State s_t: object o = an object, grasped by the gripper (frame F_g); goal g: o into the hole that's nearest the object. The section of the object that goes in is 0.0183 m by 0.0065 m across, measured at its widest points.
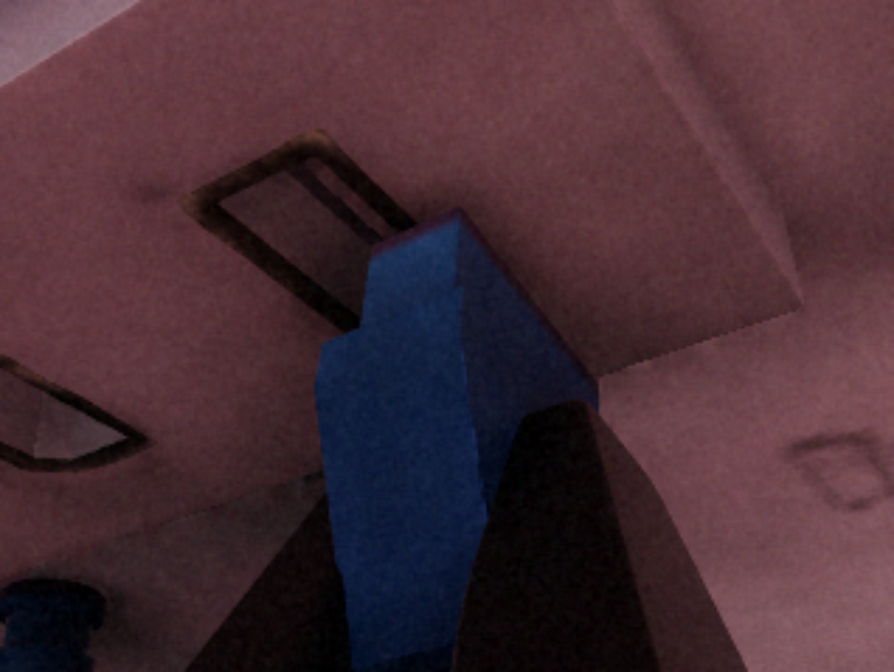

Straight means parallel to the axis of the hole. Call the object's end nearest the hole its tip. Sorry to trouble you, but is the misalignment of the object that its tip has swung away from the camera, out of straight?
Yes

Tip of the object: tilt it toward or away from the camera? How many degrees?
Toward, 10°

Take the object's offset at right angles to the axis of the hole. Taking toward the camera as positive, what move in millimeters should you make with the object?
-3.4 mm

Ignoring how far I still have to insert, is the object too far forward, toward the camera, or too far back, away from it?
It's too far forward.

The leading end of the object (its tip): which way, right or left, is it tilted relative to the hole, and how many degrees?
Right, 5°

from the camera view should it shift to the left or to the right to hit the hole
to the left
